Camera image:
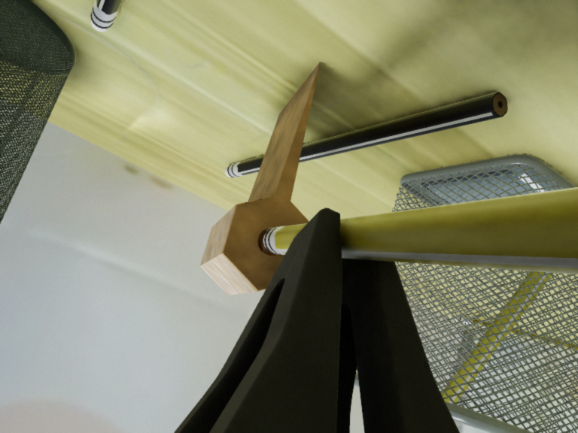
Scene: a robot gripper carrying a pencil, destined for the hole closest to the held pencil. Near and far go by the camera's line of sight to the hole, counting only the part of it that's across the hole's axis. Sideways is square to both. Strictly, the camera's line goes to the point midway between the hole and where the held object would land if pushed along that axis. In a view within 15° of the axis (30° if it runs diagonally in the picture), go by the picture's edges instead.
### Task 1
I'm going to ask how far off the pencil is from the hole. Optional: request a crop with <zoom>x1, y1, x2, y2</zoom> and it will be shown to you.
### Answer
<zoom>230, 190, 330, 290</zoom>
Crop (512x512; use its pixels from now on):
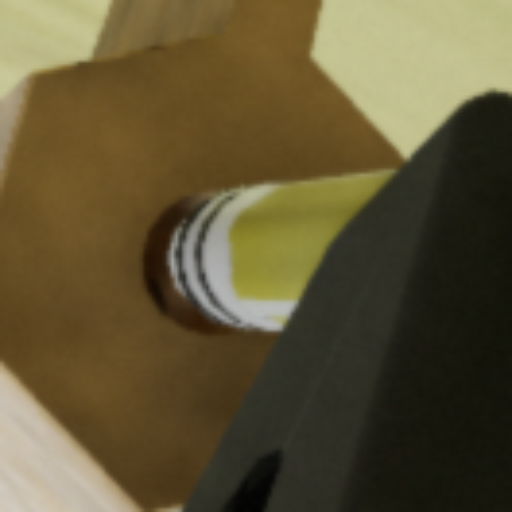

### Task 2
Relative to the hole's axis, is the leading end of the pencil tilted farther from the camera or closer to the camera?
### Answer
farther

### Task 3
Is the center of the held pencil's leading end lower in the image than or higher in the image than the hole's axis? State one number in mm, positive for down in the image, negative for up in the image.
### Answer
-0.1

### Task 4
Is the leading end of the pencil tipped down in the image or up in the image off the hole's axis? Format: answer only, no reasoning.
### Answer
up

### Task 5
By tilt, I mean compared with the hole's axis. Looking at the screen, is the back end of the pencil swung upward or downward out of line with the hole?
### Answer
downward

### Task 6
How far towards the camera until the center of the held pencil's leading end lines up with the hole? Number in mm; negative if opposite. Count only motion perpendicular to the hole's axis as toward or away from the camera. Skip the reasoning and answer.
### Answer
0.0

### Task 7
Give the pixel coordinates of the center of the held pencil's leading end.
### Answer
[222, 258]

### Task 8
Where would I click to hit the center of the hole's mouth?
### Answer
[213, 263]

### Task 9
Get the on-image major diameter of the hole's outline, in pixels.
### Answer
146

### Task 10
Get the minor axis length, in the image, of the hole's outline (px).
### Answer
139

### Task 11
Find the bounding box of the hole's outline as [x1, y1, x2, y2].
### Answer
[141, 191, 284, 336]

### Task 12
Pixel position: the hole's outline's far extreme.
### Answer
[277, 234]

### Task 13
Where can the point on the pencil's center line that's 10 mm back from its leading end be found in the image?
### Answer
[263, 257]

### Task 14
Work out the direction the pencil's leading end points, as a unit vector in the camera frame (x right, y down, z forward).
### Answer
[-0.25, 0.05, 0.97]

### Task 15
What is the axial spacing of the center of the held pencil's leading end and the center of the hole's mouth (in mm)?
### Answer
2.1

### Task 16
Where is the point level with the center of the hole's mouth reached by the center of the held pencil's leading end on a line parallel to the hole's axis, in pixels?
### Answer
[213, 262]
